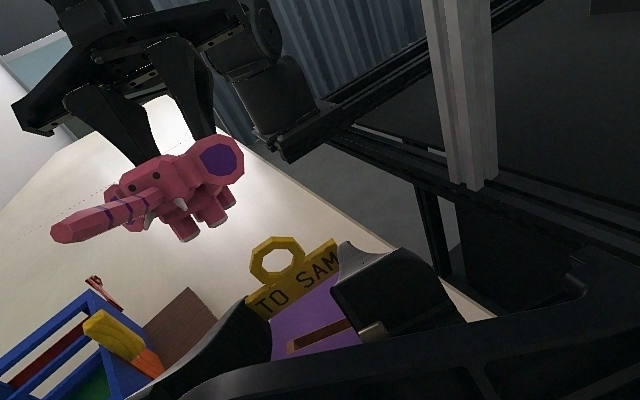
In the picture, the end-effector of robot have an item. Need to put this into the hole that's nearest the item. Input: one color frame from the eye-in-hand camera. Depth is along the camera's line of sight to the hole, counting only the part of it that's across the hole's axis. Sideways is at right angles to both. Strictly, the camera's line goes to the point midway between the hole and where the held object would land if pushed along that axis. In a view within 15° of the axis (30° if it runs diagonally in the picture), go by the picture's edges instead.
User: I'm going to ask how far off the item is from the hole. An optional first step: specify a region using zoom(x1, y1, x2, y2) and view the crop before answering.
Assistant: zoom(230, 170, 430, 370)
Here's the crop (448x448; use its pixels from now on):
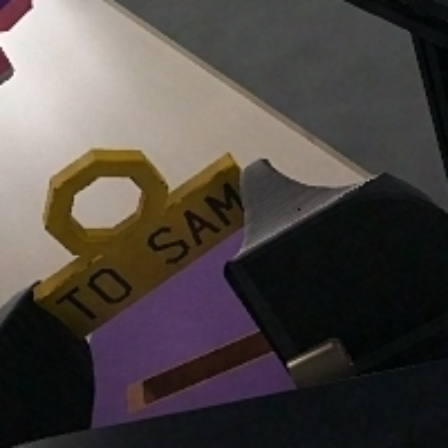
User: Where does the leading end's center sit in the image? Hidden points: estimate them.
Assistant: (171, 269)
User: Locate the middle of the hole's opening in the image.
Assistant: (245, 350)
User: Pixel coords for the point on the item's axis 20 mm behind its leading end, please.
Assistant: (121, 218)
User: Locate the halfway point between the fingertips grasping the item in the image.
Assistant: (166, 263)
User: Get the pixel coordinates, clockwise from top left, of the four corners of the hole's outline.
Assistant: (141, 381), (344, 294), (354, 316), (144, 405)
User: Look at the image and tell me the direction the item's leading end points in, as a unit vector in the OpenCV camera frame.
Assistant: [0.47, 0.67, 0.57]
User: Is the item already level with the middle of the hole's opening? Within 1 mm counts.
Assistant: No
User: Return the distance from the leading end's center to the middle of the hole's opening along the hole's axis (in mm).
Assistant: 28
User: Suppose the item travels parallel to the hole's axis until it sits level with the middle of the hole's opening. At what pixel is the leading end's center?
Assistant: (219, 340)
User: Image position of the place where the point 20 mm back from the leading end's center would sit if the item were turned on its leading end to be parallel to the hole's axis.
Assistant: (131, 210)
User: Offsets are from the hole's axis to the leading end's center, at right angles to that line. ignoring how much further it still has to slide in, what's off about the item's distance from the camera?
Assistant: it's too far
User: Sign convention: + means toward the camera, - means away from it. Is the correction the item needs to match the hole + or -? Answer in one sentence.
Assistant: The correction is +.
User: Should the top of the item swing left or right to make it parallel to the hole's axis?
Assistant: Right
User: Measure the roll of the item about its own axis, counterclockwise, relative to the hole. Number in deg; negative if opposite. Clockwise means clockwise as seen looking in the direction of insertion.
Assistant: 9
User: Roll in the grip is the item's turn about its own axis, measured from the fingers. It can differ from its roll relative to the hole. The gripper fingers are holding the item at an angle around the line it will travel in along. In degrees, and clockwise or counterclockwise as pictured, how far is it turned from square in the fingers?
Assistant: 8 degrees, counterclockwise
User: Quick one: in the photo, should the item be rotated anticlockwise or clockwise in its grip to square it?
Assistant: It should be rotated clockwise in its grip.
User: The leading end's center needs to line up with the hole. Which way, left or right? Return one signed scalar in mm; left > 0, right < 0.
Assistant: -4
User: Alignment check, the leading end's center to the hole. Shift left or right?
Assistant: Right
